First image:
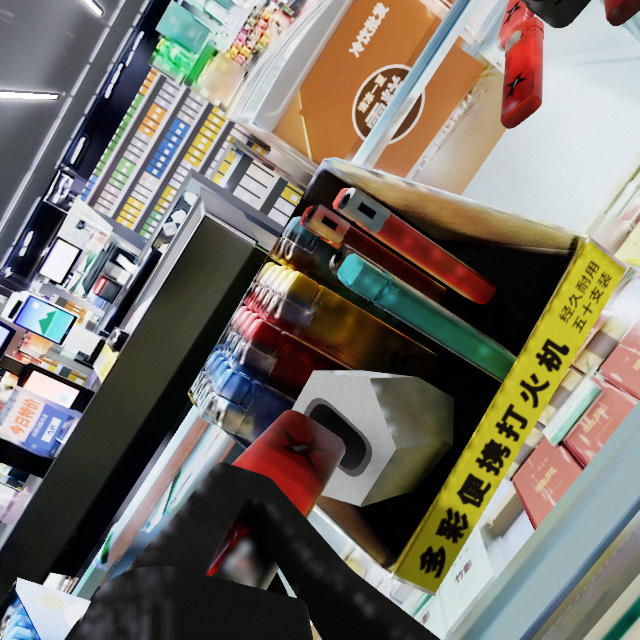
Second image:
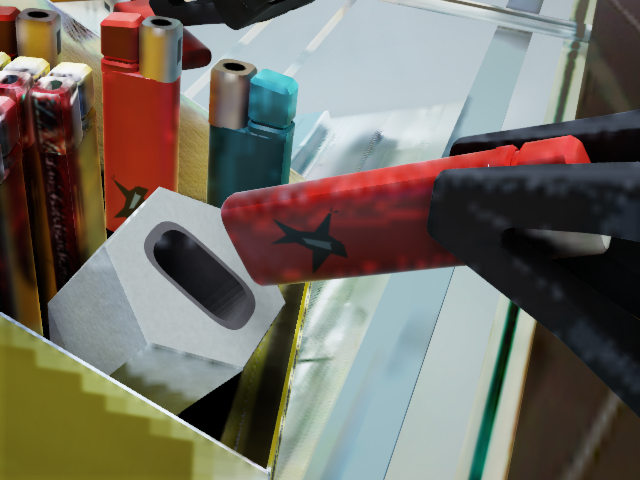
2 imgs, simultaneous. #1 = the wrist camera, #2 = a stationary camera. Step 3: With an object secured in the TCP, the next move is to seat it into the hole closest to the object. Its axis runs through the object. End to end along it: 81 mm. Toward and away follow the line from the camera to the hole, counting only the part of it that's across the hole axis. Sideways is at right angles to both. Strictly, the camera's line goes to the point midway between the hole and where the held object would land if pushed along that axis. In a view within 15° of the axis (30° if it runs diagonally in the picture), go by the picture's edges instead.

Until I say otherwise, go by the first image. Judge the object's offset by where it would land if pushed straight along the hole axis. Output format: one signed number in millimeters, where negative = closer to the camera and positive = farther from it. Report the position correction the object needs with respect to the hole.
2.6
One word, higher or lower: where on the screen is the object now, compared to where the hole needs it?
higher
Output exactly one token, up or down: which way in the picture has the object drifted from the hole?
up
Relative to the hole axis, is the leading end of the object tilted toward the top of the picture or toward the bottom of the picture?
Up
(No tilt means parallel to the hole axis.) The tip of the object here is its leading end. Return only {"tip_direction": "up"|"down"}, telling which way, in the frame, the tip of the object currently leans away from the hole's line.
{"tip_direction": "up"}
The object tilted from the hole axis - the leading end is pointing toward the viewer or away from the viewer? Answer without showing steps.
Away
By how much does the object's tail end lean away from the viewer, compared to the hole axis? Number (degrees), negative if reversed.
-20
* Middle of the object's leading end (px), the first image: (312, 434)
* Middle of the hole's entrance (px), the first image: (335, 436)
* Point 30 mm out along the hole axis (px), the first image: (276, 444)
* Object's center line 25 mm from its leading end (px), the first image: (288, 465)
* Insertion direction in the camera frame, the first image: [0.61, 0.07, 0.79]
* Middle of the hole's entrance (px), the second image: (201, 275)
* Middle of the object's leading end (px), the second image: (243, 241)
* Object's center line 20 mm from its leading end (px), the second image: (318, 231)
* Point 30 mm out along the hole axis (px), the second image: (271, 215)
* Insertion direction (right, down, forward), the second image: [-0.59, 0.45, 0.67]
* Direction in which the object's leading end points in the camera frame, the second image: [-0.85, 0.11, 0.51]
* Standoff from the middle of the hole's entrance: 15.3 mm
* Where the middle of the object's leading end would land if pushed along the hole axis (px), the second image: (209, 270)
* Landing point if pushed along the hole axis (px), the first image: (340, 431)
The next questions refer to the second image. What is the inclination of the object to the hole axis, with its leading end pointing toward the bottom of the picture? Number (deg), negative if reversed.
-26
